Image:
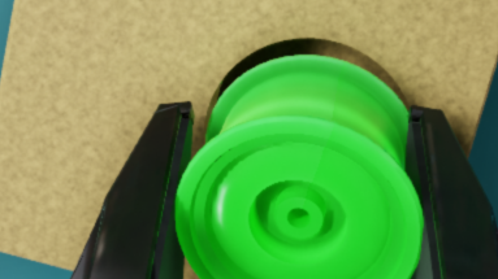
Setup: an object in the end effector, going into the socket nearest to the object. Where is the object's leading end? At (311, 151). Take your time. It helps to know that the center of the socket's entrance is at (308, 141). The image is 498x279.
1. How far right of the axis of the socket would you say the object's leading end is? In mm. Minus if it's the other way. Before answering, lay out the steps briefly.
Leading end at (311, 151), socket at (308, 141)
Gap along the axis ≈ 3.6 mm
Pushed straight in, it lands at (312, 143)
Its miss has a component of 4.5 px right
Scale that way ≈ 6.14 px/mm
Offset = 4.5 / 6.14 = 0.7 mm
So: 0.7

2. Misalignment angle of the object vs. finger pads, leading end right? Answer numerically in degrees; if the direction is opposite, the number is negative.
5

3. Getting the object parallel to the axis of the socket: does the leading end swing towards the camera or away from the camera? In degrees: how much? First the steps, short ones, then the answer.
If it were straight, the object would be seen about 20° from end-on
It's seen about 31° from end-on
Its back end leans 31 - 20 = 11° away from the camera, so its leading end points towards the camera
So: away, 11 deg
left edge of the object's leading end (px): (207, 133)
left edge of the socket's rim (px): (204, 124)
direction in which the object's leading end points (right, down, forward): [0.13, -0.35, 0.93]
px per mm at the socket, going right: 6.1
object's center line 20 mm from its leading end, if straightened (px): (304, 203)
